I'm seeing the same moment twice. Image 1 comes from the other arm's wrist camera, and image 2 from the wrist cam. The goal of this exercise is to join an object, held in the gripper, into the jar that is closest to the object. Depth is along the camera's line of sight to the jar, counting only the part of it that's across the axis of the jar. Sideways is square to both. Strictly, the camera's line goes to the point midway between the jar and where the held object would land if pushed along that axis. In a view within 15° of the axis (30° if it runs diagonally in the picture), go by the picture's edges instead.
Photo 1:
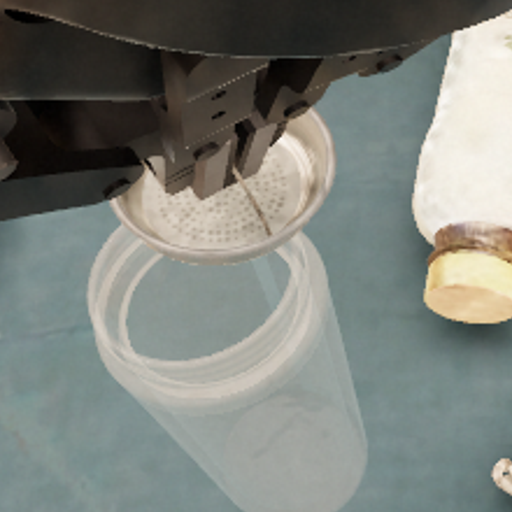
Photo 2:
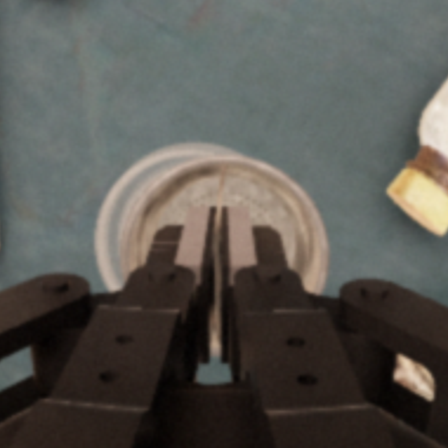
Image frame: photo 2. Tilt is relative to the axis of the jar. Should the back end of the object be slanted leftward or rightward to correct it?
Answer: It should be slanted leftward.

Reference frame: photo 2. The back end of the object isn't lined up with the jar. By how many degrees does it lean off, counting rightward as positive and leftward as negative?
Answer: +6°

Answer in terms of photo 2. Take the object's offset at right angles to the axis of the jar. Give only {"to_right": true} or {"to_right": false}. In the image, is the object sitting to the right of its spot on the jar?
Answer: {"to_right": true}

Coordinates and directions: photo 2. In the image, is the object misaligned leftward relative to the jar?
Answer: No

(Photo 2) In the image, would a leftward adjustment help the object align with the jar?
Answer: Yes

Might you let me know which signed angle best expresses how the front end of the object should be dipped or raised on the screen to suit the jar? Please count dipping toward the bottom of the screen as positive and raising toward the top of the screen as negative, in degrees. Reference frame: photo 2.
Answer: +9°

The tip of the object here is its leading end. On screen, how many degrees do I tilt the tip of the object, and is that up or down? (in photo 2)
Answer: 9°, down
